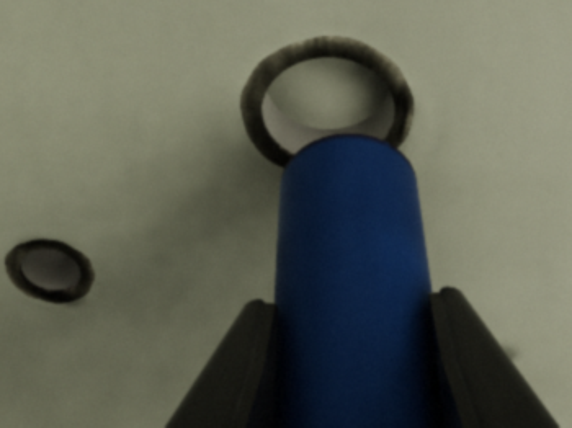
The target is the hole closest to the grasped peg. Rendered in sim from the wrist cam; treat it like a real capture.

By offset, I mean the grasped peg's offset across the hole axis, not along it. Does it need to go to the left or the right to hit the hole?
left
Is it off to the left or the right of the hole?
right
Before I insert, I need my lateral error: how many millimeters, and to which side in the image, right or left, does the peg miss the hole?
2.3 mm, right
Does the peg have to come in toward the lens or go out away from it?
out
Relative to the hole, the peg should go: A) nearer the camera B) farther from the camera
B
